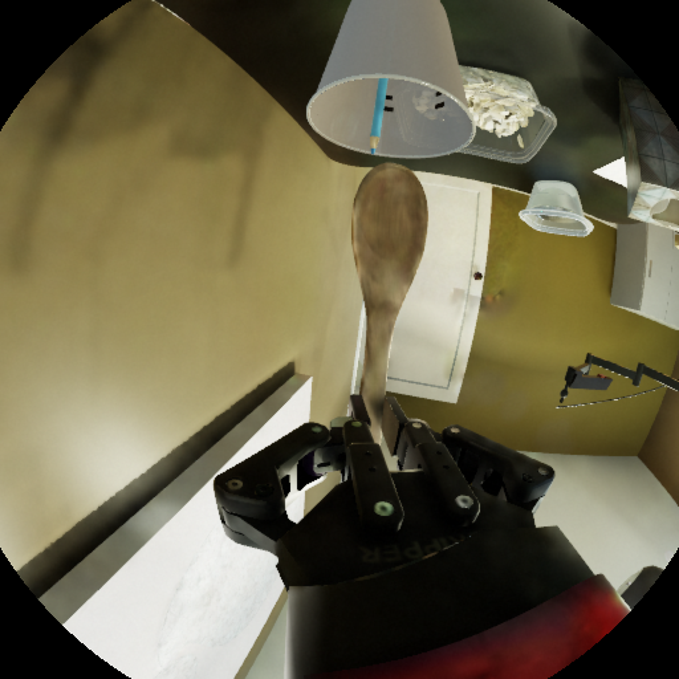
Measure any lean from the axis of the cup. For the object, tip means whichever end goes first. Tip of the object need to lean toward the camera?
Yes

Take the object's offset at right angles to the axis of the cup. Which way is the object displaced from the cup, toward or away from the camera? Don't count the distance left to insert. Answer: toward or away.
away

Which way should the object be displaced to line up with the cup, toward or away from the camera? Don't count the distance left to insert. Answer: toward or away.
toward

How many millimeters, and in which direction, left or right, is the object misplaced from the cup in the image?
5 mm, right

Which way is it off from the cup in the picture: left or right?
Right

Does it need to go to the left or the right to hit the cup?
left

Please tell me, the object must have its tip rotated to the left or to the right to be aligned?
To the right.

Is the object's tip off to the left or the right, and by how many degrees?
The left, 2°

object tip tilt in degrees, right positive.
-2
